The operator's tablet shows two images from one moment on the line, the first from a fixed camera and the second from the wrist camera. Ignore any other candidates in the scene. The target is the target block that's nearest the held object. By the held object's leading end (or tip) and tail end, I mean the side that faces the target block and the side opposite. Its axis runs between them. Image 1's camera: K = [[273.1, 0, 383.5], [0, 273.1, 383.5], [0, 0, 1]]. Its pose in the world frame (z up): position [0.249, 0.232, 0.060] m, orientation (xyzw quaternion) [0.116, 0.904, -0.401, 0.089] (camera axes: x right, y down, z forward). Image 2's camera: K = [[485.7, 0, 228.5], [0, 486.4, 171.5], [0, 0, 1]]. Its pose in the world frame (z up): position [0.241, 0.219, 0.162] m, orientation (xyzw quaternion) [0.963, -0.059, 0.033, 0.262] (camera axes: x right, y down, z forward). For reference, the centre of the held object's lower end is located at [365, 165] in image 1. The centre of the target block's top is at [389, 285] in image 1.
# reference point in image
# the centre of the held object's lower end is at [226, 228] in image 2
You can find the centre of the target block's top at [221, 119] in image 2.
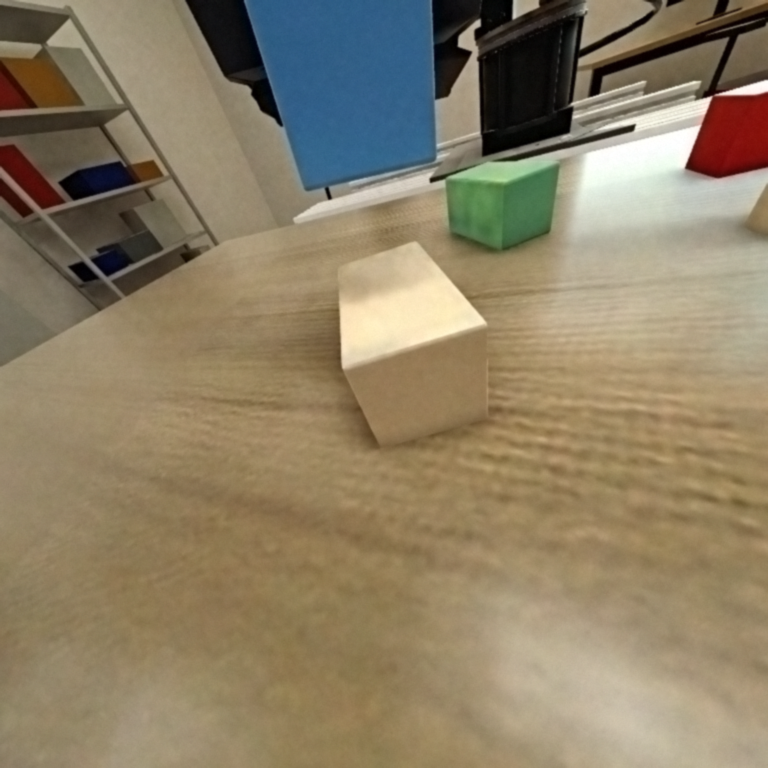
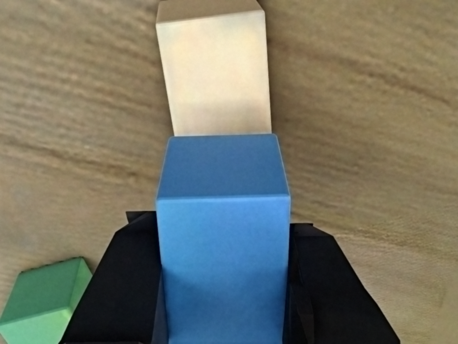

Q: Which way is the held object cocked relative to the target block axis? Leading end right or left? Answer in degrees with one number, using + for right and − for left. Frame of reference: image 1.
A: -4.6
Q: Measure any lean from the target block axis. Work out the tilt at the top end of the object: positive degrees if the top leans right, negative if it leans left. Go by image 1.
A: +4.6°
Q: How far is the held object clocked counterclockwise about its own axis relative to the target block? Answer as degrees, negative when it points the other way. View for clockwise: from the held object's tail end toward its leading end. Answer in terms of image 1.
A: -5.4
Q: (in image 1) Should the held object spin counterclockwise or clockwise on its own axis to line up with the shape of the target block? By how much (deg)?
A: counterclockwise, 5.4 degrees
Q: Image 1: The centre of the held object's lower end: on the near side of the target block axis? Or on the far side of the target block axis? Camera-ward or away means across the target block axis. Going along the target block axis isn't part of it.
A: far side
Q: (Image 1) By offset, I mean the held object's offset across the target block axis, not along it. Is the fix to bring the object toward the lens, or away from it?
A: Toward the lens, 22 mm.
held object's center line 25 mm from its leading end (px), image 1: [339, 15]
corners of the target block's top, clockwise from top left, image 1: [336, 265], [417, 239], [491, 321], [339, 367]
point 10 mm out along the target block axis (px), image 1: [379, 247]
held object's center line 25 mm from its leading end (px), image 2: [227, 293]
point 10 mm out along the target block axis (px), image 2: [224, 134]
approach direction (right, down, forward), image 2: [-0.09, -0.50, 0.86]
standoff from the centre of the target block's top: 25 mm
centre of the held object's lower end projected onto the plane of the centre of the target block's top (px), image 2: [219, 182]
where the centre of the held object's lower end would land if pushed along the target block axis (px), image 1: [388, 257]
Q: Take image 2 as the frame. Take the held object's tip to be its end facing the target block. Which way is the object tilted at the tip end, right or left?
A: Right
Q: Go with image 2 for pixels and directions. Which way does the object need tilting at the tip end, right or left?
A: Left
